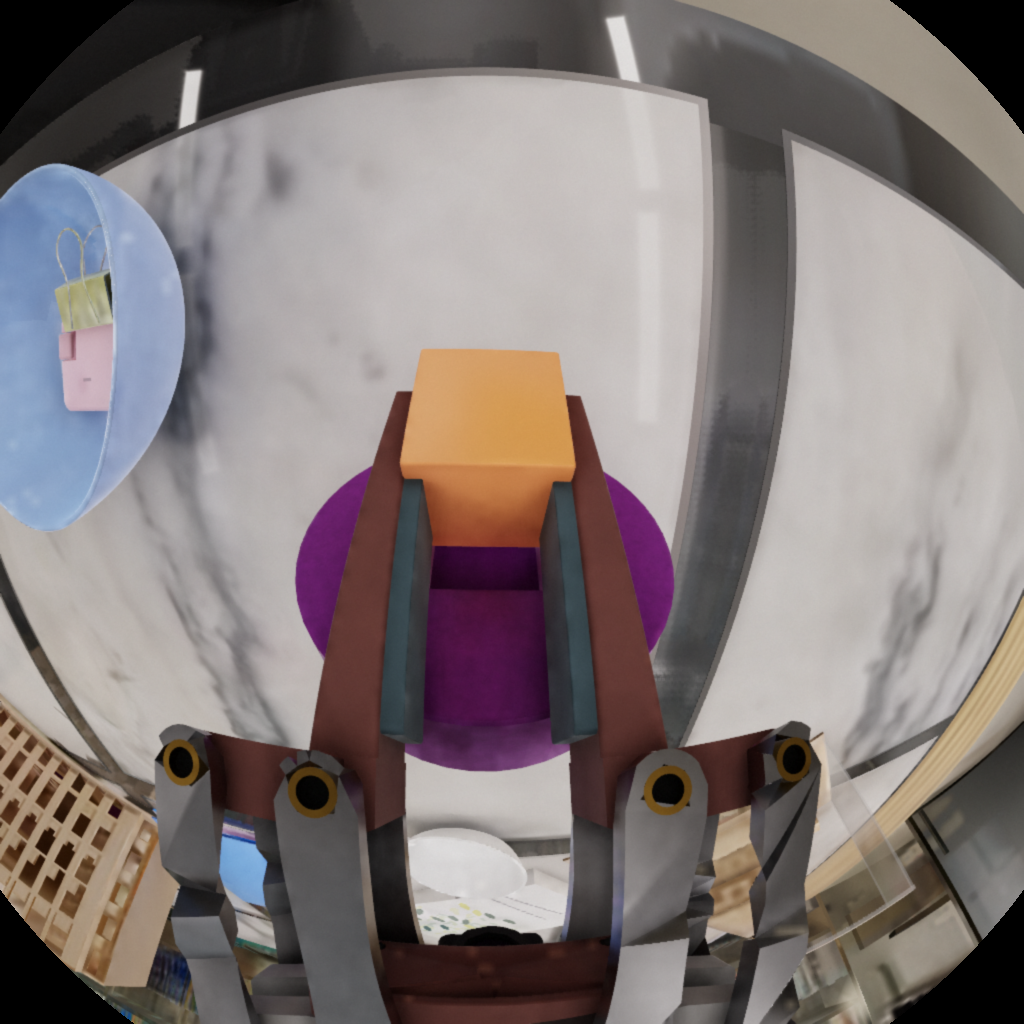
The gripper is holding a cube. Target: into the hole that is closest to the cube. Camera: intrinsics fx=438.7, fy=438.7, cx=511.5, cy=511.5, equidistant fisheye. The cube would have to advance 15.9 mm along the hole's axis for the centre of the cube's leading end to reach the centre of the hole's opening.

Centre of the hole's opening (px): x=485, y=539
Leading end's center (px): x=486, y=488
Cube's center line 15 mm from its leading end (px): x=487, y=444
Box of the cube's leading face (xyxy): [418, 438, 552, 548]
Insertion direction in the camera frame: [-0.05, 0.75, 0.66]
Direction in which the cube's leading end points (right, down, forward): [-0.06, 0.54, 0.84]
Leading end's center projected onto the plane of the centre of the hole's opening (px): x=485, y=539

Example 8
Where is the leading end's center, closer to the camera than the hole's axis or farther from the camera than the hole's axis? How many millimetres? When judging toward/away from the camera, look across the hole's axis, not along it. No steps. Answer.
0.1 mm farther

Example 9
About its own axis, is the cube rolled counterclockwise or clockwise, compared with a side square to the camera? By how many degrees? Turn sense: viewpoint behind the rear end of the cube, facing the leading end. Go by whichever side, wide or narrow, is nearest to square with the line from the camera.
1 degree counterclockwise

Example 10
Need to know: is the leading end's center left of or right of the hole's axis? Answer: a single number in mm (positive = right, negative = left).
0.1

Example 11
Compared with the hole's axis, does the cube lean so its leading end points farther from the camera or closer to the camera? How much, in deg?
16 degrees farther

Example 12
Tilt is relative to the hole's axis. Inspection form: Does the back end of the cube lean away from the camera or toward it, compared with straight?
The back end leans 16° toward the camera.
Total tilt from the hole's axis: 16 degrees
